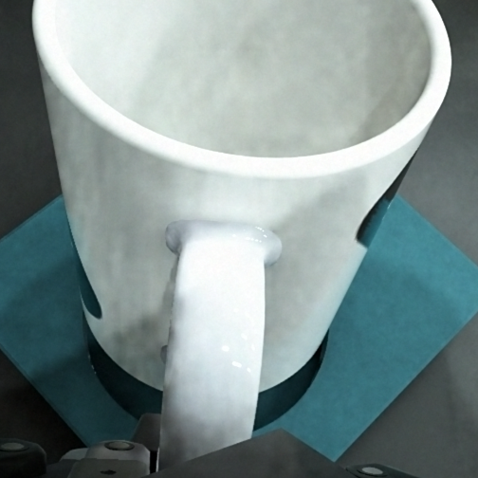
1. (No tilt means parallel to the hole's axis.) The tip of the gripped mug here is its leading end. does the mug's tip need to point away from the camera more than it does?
yes
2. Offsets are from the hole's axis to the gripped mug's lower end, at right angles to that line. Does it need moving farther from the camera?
No.
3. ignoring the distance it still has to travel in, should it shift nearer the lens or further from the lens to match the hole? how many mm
nearer the lens, 7.1 mm
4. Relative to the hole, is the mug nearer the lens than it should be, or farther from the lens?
Farther
